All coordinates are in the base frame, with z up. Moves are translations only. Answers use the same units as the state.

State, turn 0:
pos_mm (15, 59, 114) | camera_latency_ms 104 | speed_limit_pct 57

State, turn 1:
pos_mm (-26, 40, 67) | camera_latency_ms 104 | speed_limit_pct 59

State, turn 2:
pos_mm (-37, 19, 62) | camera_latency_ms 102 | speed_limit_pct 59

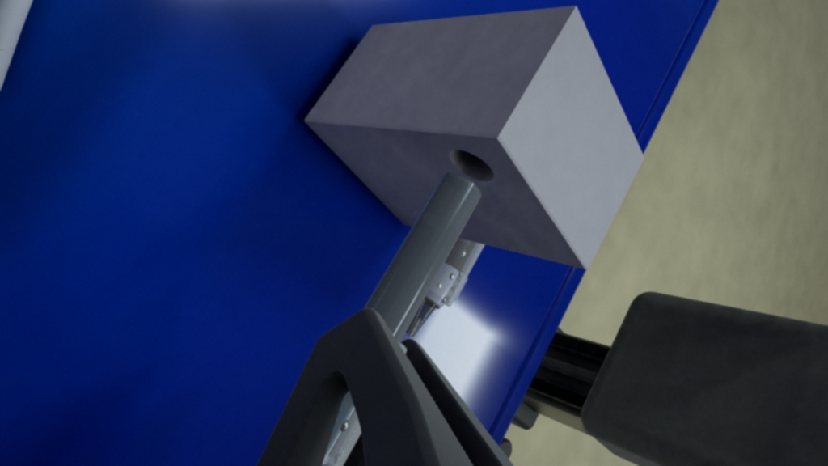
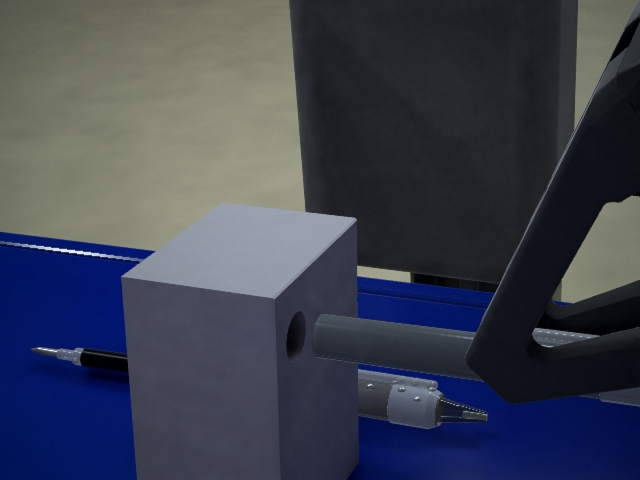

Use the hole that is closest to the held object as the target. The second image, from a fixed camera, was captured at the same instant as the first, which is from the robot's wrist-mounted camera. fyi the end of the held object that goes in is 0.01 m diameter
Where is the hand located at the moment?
(-37, 19, 62)
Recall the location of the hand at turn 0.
(15, 59, 114)
